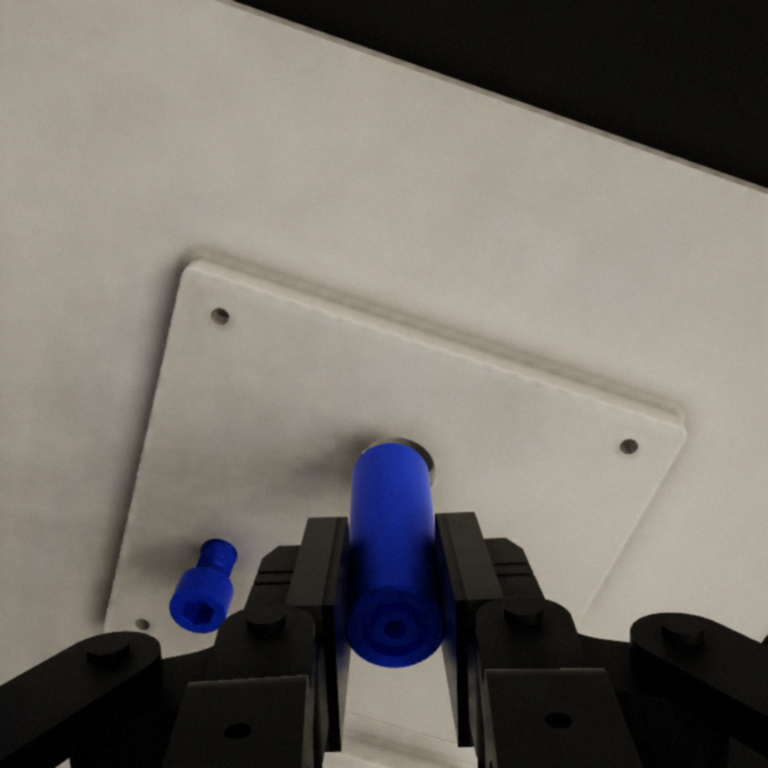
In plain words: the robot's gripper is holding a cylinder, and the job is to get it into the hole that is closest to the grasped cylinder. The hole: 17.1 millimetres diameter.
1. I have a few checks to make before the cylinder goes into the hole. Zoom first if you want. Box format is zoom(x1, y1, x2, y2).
zoom(210, 290, 670, 750)
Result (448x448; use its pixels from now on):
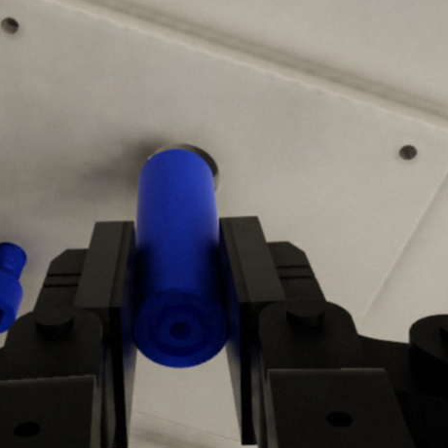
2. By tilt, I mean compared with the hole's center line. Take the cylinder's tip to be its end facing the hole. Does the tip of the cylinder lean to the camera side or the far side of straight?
It leans to the far side, by 5°.
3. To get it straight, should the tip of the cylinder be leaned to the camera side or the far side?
Lean it 5° to the camera side.
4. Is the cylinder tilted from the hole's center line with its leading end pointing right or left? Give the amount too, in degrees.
left, 4 deg
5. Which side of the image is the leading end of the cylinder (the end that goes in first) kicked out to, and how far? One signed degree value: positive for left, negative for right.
4°
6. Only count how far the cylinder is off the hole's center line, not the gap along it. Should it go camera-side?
No.
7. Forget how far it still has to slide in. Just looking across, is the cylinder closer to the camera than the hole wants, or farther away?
closer
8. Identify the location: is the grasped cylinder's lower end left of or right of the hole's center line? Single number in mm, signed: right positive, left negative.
-1.0
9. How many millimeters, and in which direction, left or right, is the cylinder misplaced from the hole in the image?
1.0 mm, left
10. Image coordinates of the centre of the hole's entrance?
(181, 176)
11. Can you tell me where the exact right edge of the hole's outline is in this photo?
(218, 181)
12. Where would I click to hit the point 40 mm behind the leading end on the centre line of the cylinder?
(179, 295)
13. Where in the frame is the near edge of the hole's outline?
(185, 144)
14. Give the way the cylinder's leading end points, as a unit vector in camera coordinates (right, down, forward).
[-0.01, -0.39, 0.92]
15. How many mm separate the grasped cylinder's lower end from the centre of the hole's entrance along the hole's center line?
10.1 mm
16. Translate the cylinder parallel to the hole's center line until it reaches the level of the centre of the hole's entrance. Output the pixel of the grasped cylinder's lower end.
(179, 156)
